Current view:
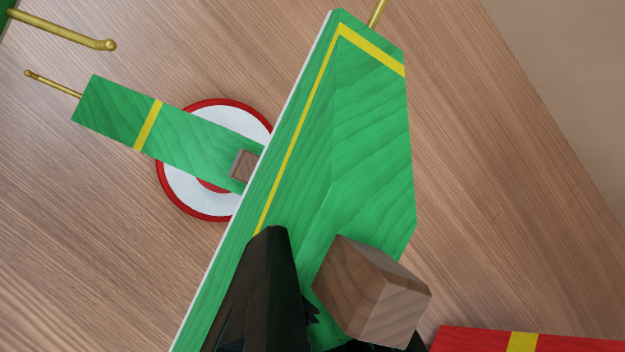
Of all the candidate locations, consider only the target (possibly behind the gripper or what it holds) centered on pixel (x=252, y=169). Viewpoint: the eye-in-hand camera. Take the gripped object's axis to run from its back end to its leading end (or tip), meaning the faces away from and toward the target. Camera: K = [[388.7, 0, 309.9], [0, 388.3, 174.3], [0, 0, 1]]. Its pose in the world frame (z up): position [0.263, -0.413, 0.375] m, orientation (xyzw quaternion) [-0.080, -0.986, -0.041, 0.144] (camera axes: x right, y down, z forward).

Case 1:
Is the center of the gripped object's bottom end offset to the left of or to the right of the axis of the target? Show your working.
Leading end at [279, 201], target at [252, 169]
Gap along the axis ≈ 37.6 mm
Pushed straight on, it lands at [261, 191]
Its miss has a component of 8.1 px to the right
Scale that way ≈ 2.28 px/mm
Offset = 8.1 / 2.28 = 3.6 mm
=> Right

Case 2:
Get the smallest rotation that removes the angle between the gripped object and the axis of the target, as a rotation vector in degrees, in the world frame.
[12, 4, 0]

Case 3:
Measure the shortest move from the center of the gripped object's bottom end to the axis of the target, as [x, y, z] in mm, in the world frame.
[2.0, -10.0, 0.0]

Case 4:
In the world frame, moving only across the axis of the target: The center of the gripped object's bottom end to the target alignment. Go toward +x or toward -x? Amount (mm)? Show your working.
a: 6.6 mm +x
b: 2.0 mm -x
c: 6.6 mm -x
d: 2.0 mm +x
Move to the right ≈ -3.5 mm, along [-0.99, 0.15, 0.00]
Move toward the bottom of the picture ≈ -9.6 mm, along [0.15, 0.99, 0.00]
x: -3.5 × -0.99 + -9.6 × 0.15 = 2.0 mm
=> d

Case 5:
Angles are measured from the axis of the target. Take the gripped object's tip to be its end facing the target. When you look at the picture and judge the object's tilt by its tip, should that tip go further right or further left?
The tip should go further right.

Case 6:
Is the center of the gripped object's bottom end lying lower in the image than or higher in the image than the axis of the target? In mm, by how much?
9.6 mm lower

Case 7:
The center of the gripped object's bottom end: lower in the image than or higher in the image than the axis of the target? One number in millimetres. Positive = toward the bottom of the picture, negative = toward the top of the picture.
9.6

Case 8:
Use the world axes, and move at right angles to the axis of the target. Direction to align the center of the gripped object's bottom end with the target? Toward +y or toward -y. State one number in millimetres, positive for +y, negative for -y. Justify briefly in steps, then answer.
Move to the right ≈ -3.5 mm, along [-0.99, 0.15, 0.00]
Move toward the bottom of the picture ≈ -9.6 mm, along [0.15, 0.99, 0.00]
y: -3.5 × 0.15 + -9.6 × 0.99 = -10.0 mm
=> -10.0

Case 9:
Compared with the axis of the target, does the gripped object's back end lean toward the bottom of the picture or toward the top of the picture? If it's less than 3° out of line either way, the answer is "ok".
Down

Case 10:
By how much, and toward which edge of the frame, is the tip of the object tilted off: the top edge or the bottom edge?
11° toward the top edge

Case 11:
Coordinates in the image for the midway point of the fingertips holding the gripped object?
[314, 249]

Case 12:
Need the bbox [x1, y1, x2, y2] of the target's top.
[232, 149, 272, 189]

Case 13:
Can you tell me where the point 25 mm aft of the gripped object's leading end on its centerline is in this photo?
[306, 228]

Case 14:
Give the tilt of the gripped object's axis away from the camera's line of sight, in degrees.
26

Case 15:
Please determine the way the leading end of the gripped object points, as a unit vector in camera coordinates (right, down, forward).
[-0.38, -0.25, 0.89]

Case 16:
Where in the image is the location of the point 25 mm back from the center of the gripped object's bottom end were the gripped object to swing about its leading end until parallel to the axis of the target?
[298, 212]
